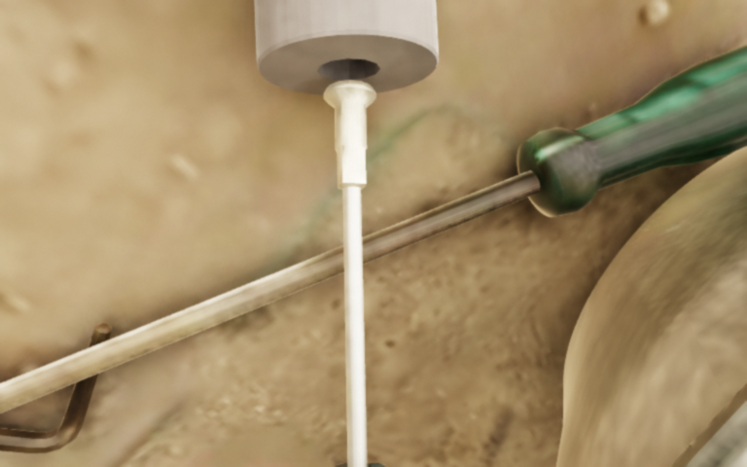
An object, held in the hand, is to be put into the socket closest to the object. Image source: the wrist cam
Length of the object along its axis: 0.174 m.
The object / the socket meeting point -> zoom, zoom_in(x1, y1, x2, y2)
zoom_in(210, 20, 430, 240)
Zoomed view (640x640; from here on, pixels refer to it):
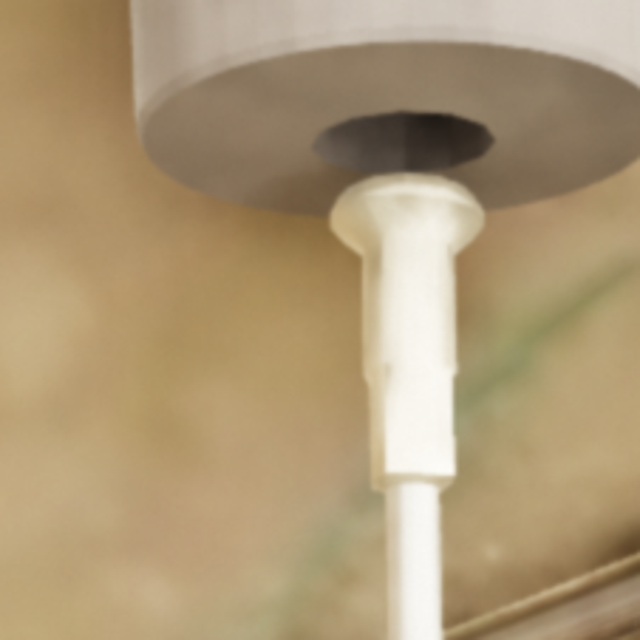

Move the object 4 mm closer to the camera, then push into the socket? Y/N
No. Swing the object's rear end 6 deg farther from the camera, pivoting on its leading end. Then make that move, and guide it straight in.
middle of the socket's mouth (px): (403, 144)
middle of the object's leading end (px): (406, 189)
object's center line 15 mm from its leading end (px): (411, 429)
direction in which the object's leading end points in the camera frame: [-0.03, -0.99, 0.15]
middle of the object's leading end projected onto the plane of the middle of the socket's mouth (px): (405, 167)
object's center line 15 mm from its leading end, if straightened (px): (417, 435)
